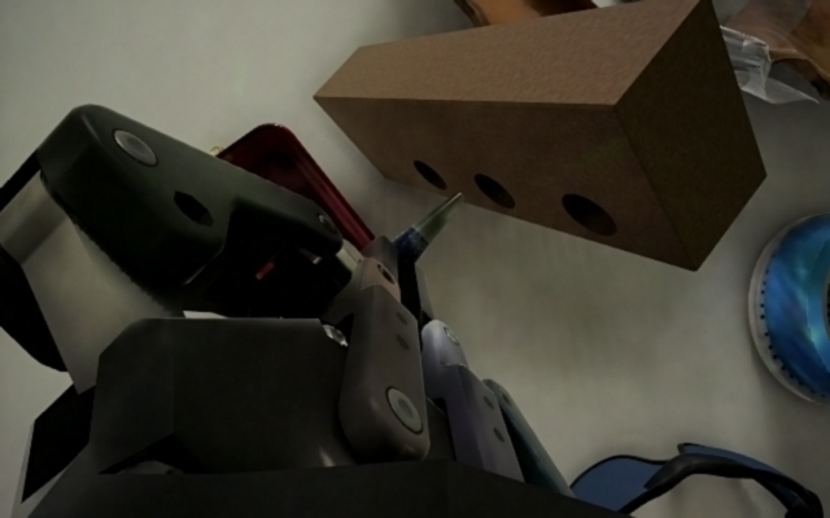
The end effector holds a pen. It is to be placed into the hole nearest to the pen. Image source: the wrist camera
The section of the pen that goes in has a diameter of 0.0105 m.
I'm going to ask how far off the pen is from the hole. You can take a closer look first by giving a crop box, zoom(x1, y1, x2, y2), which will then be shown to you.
zoom(390, 110, 550, 270)
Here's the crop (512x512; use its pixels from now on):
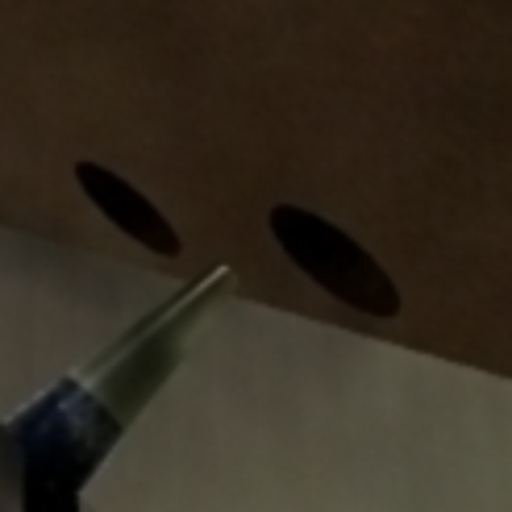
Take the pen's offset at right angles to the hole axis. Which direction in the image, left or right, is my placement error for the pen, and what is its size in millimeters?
Left, 7.3 mm
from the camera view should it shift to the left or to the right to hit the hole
to the right
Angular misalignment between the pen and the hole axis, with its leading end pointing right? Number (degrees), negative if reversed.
4.9
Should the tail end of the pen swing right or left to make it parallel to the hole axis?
right
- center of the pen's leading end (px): (229,271)
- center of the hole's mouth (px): (333,261)
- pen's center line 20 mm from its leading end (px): (87,413)
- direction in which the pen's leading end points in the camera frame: [0.70, -0.70, 0.09]
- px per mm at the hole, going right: 10.2
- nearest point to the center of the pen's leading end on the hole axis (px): (290,313)
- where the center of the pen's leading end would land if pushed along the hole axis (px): (272,221)
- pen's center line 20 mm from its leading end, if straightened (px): (101,423)
